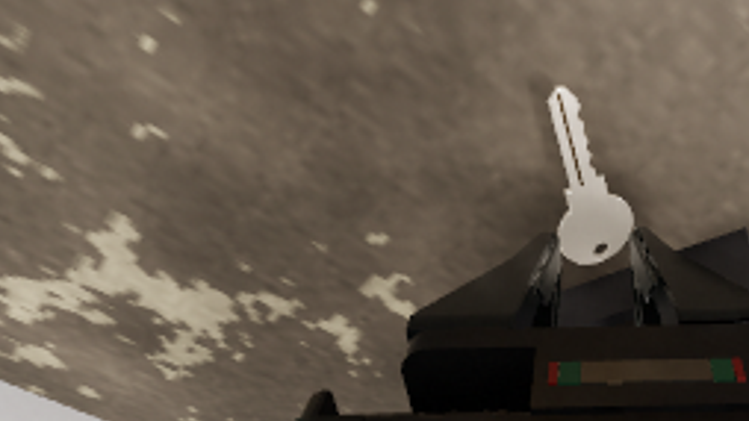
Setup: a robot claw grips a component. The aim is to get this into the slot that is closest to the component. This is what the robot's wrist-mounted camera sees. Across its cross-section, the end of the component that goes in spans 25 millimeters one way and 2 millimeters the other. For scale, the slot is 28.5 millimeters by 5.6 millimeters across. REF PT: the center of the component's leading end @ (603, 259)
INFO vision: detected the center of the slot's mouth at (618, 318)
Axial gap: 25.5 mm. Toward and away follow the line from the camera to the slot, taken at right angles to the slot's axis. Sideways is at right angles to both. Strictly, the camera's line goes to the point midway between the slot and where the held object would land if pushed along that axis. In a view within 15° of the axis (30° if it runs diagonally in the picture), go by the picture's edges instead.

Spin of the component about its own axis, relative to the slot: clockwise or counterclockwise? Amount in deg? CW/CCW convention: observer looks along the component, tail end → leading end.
Counterclockwise, 24°
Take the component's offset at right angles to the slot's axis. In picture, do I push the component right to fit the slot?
No
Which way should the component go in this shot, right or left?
It should go left.
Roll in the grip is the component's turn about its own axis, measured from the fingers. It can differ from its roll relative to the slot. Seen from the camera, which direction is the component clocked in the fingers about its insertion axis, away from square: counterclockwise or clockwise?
counterclockwise
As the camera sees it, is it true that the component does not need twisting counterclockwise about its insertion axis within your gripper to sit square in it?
Yes
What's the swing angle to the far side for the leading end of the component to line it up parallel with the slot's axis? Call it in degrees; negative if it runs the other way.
-8
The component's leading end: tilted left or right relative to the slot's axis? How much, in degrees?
Left, 12°
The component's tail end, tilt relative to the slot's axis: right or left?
Right
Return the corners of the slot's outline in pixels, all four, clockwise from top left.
(581, 324), (656, 300), (657, 311), (581, 336)
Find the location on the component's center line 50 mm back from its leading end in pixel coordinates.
(568, 125)
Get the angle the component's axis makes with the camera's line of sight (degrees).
48°
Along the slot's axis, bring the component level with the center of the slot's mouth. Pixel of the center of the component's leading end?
(634, 310)
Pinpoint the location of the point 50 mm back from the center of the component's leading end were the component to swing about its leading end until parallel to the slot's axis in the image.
(526, 132)
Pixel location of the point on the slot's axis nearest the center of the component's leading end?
(586, 267)
